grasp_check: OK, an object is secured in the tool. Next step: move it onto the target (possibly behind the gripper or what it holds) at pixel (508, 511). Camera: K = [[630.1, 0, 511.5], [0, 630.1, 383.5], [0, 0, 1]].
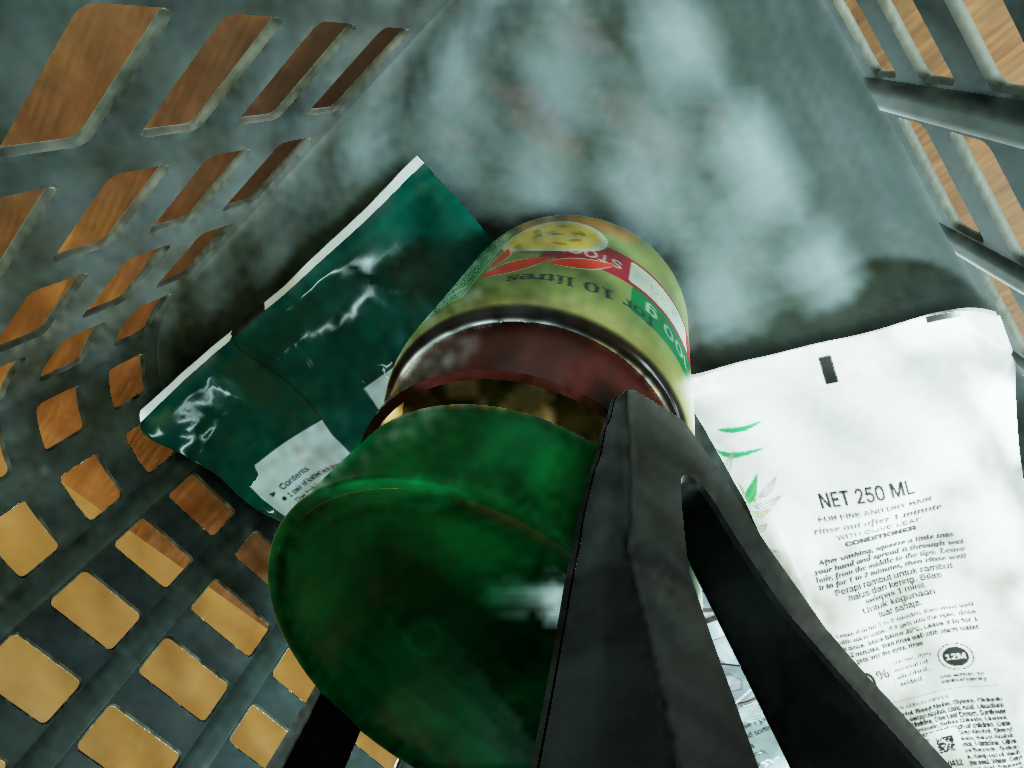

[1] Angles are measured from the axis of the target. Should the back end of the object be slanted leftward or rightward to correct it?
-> It should be slanted rightward.
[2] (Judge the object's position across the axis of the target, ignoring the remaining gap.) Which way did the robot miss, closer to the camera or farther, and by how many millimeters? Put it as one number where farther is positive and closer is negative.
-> +5.0 mm
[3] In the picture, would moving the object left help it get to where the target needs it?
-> Yes
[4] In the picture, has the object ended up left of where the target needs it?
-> No
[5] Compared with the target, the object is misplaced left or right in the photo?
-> Right
